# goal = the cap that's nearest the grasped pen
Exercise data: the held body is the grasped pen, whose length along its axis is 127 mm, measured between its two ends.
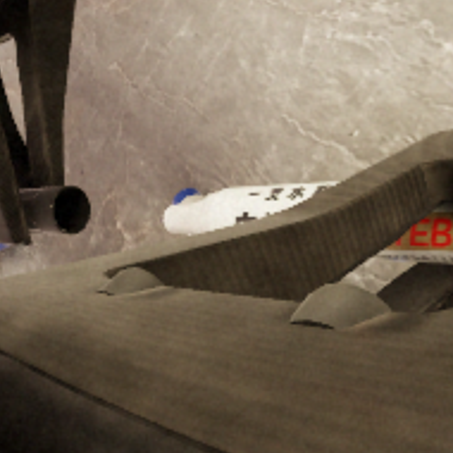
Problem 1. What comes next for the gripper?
Tilt the grasped pen's back end 7 degrees further from the camera, pivoting on its leading end. Move the grasped pen 2.6 mm toward the top of the picture and 2.8 mm nearer to the camera. Then push it straight in.

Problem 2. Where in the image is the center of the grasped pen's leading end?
(161, 219)

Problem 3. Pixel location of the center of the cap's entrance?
(71, 210)

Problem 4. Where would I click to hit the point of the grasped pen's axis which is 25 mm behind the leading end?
(234, 219)

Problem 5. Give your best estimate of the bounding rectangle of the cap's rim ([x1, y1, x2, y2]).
[54, 188, 88, 231]

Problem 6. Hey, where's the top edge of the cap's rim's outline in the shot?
(71, 188)

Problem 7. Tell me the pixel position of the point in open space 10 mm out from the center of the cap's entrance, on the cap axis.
(94, 209)

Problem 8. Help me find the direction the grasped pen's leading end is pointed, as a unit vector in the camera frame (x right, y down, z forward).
[-0.60, 0.02, 0.80]

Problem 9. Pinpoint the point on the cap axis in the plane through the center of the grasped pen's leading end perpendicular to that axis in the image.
(153, 208)

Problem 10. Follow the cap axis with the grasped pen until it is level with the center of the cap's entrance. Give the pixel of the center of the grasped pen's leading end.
(79, 219)

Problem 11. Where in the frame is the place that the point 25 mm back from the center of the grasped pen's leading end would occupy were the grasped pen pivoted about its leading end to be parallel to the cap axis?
(244, 218)

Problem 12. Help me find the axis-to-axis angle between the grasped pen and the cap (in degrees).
7
